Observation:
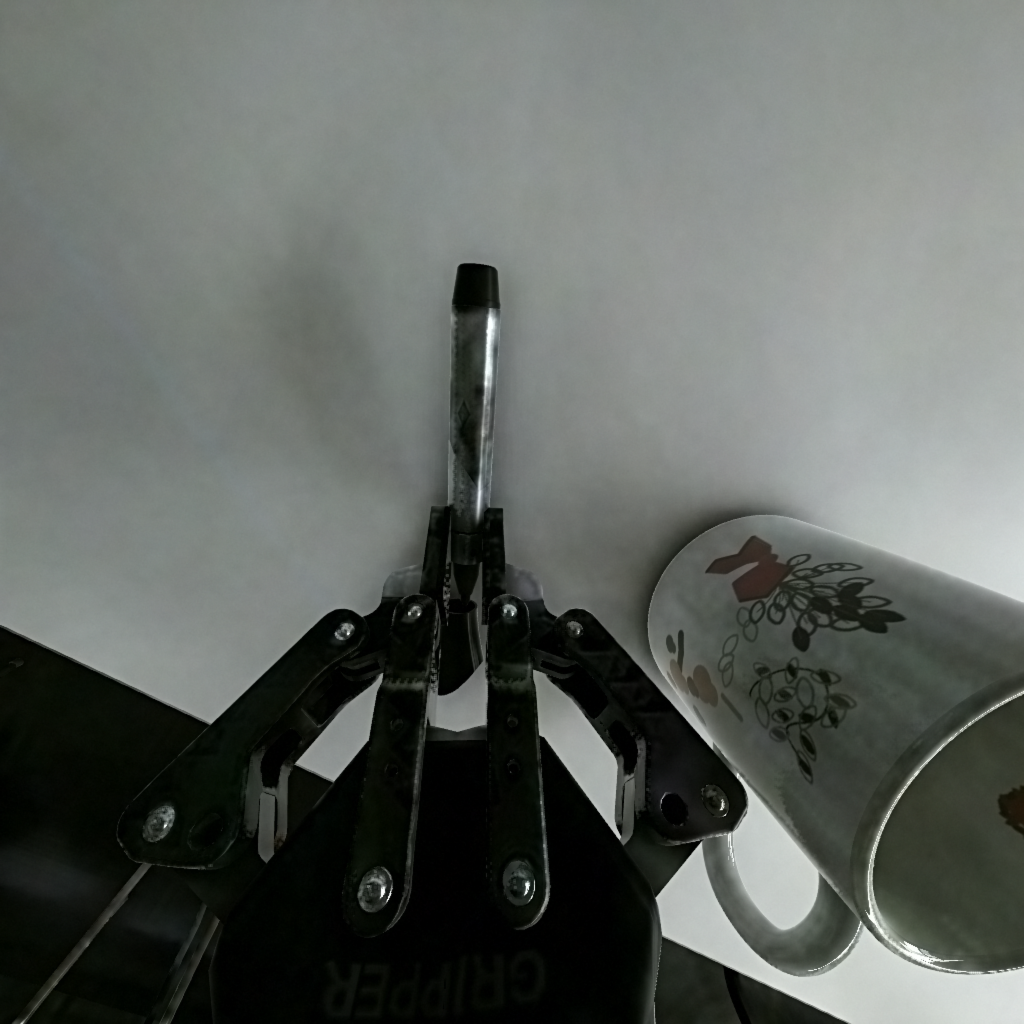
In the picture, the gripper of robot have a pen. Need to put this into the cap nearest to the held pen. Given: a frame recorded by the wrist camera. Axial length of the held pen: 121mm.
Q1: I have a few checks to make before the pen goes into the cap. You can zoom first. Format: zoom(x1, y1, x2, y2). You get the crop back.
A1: zoom(410, 520, 510, 620)
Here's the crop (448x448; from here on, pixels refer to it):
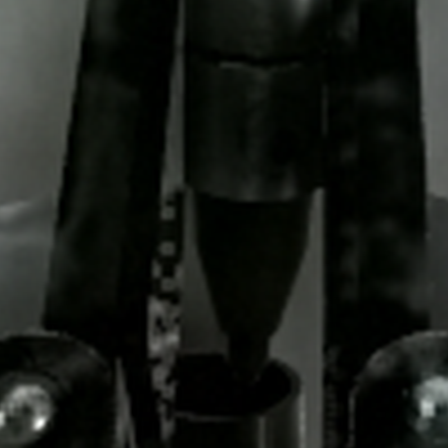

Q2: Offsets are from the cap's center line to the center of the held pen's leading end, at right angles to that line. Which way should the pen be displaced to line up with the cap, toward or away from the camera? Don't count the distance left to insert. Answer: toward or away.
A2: away

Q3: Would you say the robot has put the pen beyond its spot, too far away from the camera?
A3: No

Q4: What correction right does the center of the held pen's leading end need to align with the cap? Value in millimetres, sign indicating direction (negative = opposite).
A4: -2.6

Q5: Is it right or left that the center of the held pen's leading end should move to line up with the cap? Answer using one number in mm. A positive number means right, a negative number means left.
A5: -2.6

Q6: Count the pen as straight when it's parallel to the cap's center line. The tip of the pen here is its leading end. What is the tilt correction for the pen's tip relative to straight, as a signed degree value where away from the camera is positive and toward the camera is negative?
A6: -11°

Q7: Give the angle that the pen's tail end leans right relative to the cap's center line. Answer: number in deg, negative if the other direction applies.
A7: -1

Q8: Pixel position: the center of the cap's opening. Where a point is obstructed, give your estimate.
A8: (218, 383)

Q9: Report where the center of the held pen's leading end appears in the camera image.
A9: (246, 383)

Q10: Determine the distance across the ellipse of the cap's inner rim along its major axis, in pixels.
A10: 147 px

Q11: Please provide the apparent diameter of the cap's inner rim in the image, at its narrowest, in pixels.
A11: 64 px

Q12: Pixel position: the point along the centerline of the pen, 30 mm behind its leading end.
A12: (257, 92)

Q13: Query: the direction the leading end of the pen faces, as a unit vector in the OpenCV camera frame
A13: [-0.08, 0.92, 0.38]

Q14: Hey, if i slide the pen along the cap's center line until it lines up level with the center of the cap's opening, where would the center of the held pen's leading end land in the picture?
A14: (245, 397)
